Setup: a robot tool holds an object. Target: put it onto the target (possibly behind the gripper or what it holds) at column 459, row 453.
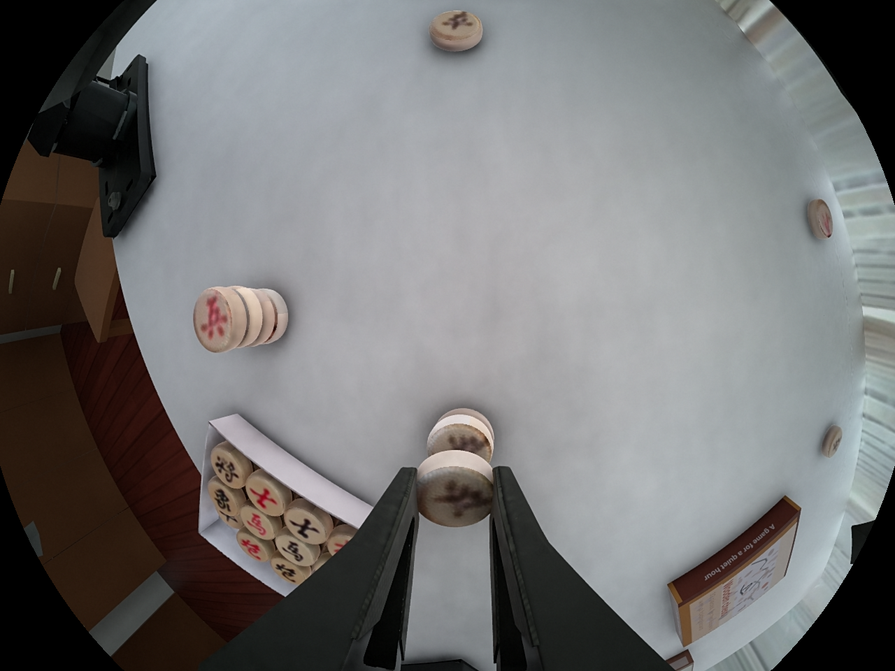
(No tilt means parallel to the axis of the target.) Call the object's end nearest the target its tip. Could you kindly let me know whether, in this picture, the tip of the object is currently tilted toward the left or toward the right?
The tip is tilted toward the left.
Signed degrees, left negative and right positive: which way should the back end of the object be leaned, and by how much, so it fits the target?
-4°
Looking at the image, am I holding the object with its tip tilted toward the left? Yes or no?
Yes
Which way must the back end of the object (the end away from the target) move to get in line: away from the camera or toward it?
Toward it
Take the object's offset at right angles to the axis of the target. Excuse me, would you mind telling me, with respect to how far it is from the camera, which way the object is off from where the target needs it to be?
Too near the camera
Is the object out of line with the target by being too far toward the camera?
Yes
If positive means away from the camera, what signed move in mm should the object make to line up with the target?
+1.7 mm
